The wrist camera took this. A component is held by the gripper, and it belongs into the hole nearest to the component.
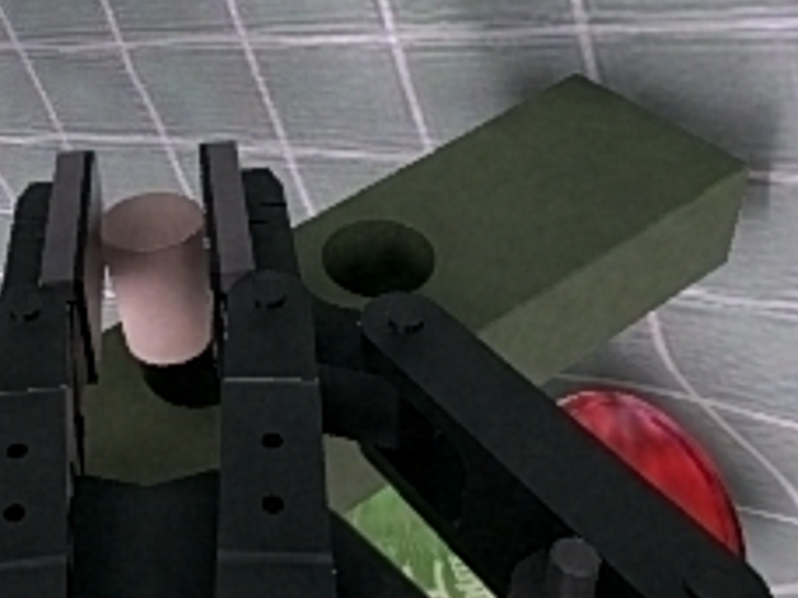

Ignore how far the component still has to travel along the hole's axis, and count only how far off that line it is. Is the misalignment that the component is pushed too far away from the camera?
Yes
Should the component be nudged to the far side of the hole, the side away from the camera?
No
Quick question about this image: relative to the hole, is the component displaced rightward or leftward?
It's displaced leftward.
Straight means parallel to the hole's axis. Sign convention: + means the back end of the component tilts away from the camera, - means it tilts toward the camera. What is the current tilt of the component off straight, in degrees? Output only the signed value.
+10
